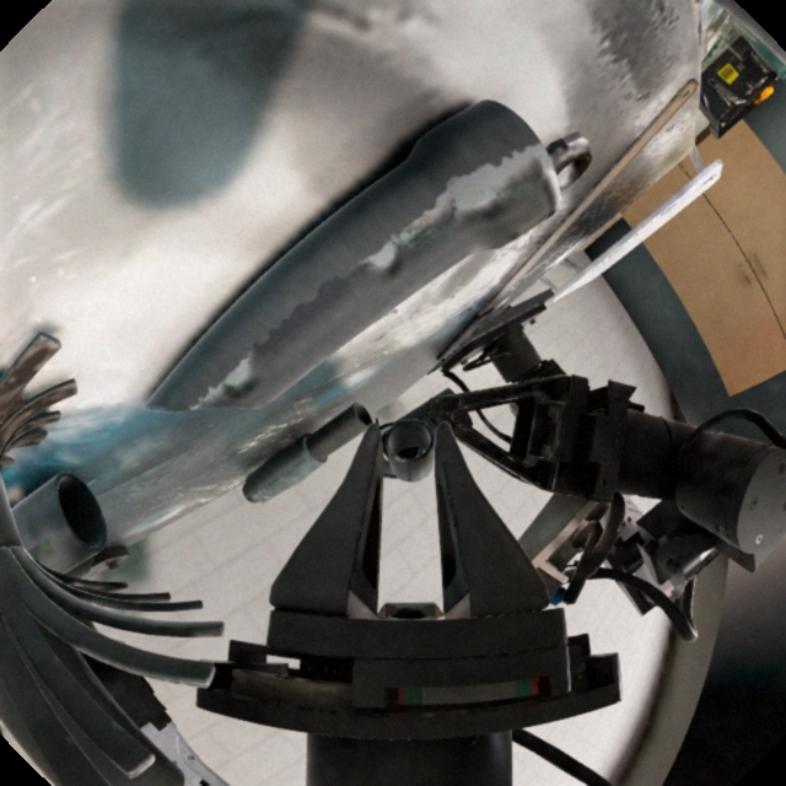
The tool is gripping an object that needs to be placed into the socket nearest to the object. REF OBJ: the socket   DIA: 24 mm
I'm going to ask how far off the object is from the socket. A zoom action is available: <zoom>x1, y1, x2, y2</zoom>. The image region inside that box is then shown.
<zoom>350, 390, 510, 550</zoom>
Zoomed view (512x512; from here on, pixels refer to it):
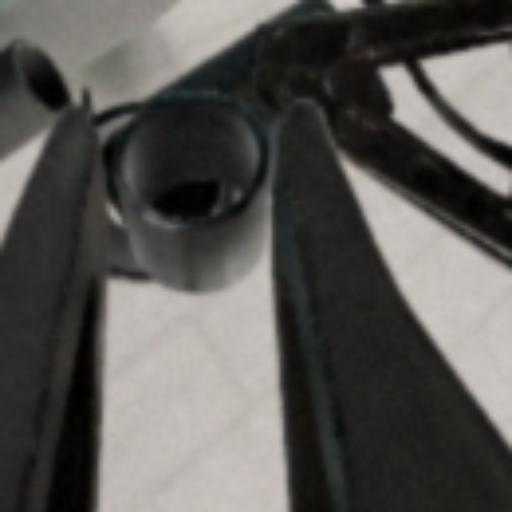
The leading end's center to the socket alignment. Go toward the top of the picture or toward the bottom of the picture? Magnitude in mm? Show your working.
Leading end at (199, 232), socket at (142, 193)
Gap along the axis ≈ 12.7 mm
Pushed straight in, it lands at (200, 224)
Its miss has a component of 31.0 px toward the bottom of the picture
Scale that way ≈ 6.61 px/mm
Offset = 31.0 / 6.61 = 4.7 mm
So: 4.7 mm up
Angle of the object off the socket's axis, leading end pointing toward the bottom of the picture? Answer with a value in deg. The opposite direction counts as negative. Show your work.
Leading end at (199, 232)
20 mm back along its center line: (192, 171)
If it were straight, that would be at (198, 248)
The difference has a component of 75.6 px toward the top of the picture
At about 8.09 px/mm, that's 75.6 / 8.09 = 9.3 mm
Its tail end leans asin(9.3 / 20) = 28° that way, so its leading end points toward the bottom of the picture
So: 28
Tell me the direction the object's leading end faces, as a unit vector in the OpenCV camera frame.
[0.09, 0.55, 0.83]
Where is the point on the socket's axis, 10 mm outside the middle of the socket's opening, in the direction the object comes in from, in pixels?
(138, 198)
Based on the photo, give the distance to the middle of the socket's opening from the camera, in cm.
17.4 cm
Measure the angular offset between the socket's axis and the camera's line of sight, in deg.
5
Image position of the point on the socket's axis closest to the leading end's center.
(137, 199)
